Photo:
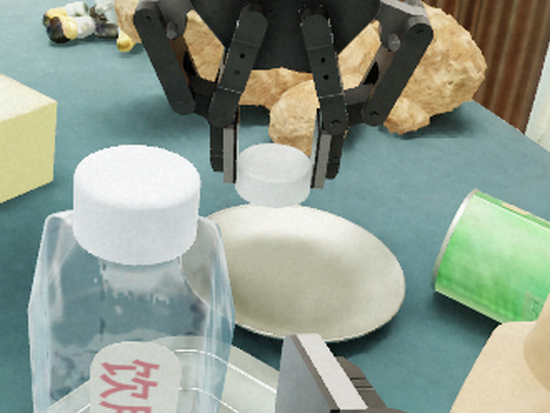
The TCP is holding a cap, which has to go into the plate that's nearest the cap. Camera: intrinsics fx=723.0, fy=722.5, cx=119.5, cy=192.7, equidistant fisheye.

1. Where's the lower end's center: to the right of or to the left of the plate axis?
Left
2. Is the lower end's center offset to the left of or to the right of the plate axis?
Left
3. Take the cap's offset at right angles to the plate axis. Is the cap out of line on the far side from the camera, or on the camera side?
On the camera side, 11 mm.
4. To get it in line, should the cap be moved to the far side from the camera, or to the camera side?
To the far side from the camera, 11 mm.
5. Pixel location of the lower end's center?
[272, 187]
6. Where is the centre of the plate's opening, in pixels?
[294, 263]
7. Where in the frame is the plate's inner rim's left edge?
[186, 242]
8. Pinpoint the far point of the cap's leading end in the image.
[276, 169]
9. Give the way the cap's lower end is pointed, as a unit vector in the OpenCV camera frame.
[0.03, 0.84, 0.54]
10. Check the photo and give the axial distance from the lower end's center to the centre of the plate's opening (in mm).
52 mm
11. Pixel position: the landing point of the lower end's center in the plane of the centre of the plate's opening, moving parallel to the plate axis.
[258, 267]
